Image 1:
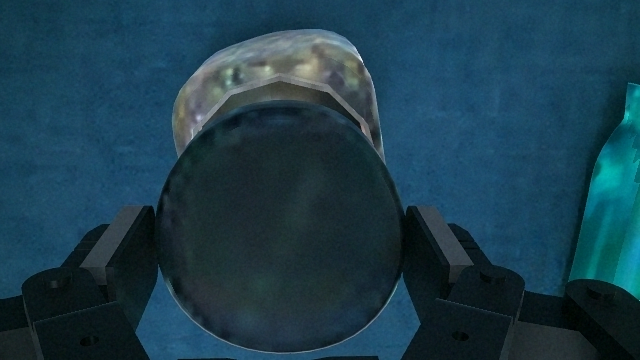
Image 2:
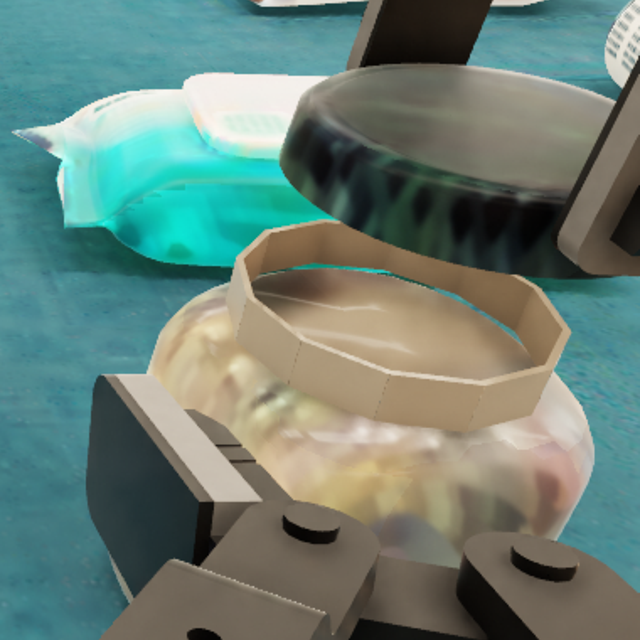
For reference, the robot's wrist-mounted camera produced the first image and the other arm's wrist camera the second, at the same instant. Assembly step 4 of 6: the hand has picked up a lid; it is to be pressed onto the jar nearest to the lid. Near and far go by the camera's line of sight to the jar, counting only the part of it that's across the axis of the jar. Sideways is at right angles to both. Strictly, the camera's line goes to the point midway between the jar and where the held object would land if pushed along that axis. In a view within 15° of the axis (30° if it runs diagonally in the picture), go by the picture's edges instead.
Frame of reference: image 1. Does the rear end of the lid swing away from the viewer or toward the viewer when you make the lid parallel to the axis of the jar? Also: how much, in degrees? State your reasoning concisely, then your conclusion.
If it were straight, the lid would be seen about 19° from end-on
It's seen about 21° from end-on
Its rear end leans 21 - 19 = 2° away from the viewer, so its leading end points toward the viewer
=> 2° toward
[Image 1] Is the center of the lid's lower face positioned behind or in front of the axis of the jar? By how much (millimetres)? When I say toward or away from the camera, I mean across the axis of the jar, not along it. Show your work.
Image 1: leading end at (284, 221), jar at (283, 175)
Image 2: leading end at (463, 188), jar at (394, 292)
Let g be the gap along the axis, d the offset away from image 1's camera, and s the offset to the right in image 1
s ≈ 0.5 mm
In image 1 it looks 12.6 mm out along the axis: 0.25 g + 0.97 d = 12.6
In image 2 it looks 23.0 mm out along the axis: 0.88 g + 0.28 d + 0.4 s = 23.0
Solving: g = 23.7 mm, d = 6.9 mm
=> 6.9 mm behind
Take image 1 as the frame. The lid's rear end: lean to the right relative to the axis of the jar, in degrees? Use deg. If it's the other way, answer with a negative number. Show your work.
Leading end at (284, 221)
10 mm back along its center line: (284, 235)
If it were straight, that would be at (284, 233)
The difference has a component of 0.1 px to the left
At about 3.85 px/mm, that's 0.1 / 3.85 = 0.0 mm
Its rear end leans asin(0.0 / 10) = 0° that way
=> 0
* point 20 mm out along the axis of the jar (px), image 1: (282, 193)
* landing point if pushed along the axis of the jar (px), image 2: (426, 290)
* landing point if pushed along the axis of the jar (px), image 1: (284, 196)
